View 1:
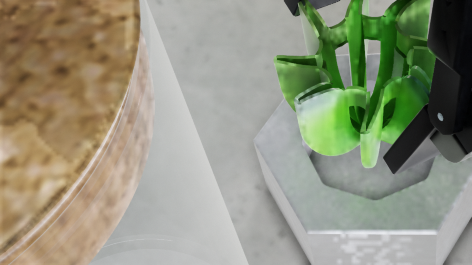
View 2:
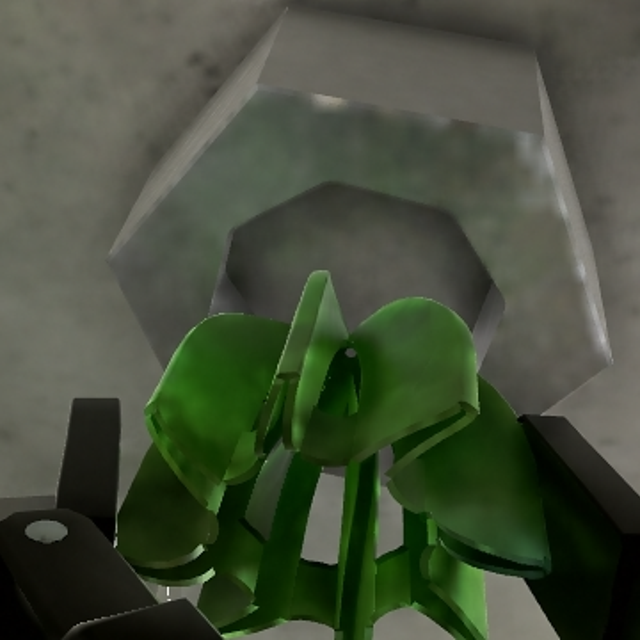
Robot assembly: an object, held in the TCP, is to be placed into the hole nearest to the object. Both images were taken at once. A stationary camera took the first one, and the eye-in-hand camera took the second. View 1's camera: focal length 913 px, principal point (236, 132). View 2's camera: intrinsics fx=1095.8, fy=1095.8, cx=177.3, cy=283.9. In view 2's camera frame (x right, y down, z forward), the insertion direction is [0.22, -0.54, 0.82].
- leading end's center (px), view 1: (366, 131)
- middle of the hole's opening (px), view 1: (371, 137)
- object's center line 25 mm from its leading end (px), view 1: (365, 91)
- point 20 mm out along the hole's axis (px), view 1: (369, 109)
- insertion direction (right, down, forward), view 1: [0.17, 0.51, 0.84]
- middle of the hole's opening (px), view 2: (351, 312)
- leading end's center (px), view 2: (350, 353)
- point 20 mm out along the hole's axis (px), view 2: (340, 380)
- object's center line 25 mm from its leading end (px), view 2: (335, 442)
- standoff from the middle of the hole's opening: 9 mm
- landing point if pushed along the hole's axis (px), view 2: (355, 324)
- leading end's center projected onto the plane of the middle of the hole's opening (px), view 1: (367, 142)
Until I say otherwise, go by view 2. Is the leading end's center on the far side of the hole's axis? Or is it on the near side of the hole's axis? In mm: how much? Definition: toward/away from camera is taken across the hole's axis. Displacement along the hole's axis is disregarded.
2 mm to the far side
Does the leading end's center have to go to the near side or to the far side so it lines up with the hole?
near side
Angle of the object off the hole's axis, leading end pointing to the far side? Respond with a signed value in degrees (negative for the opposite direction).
2.4
